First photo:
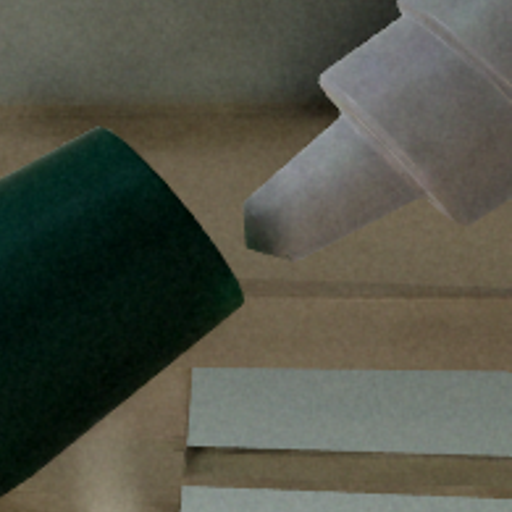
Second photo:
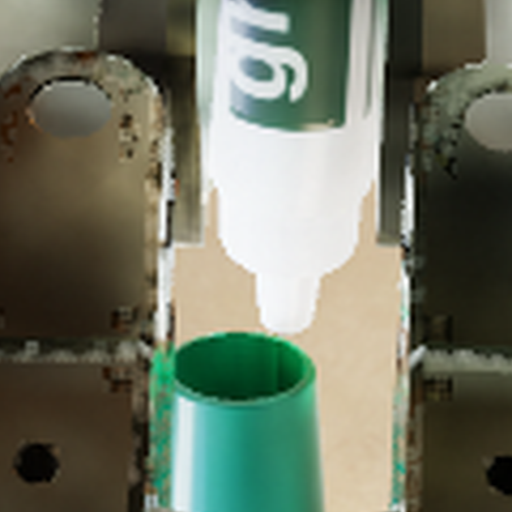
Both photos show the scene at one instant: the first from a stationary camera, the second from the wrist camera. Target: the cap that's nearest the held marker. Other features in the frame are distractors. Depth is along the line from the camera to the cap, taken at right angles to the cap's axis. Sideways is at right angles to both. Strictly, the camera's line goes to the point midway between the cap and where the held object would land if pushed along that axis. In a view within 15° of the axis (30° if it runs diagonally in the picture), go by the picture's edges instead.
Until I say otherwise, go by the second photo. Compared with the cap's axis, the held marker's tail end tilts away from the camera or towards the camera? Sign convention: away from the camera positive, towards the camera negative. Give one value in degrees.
-13
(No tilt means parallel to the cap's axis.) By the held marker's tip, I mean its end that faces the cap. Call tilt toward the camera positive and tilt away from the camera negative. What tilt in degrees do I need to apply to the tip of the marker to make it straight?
+13°
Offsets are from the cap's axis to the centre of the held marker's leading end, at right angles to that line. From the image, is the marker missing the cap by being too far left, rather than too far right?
No
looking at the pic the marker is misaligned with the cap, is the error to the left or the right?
to the right
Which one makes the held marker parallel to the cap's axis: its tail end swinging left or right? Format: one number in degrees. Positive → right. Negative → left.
-1
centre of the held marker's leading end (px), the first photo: [245, 248]
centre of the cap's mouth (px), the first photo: [169, 211]
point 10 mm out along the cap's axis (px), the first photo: [280, 137]
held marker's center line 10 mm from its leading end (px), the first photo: [361, 168]
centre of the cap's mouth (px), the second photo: [238, 366]
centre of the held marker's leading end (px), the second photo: [285, 332]
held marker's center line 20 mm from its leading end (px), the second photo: [291, 171]
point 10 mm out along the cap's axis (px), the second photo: [239, 276]
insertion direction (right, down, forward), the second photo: [-0.07, 0.85, 0.53]
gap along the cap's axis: 2.9 mm
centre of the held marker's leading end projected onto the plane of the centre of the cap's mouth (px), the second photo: [285, 357]
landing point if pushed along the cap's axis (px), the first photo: [213, 269]
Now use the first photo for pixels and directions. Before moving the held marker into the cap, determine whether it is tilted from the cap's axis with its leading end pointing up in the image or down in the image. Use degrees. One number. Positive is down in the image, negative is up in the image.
1
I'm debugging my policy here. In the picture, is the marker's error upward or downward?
Downward
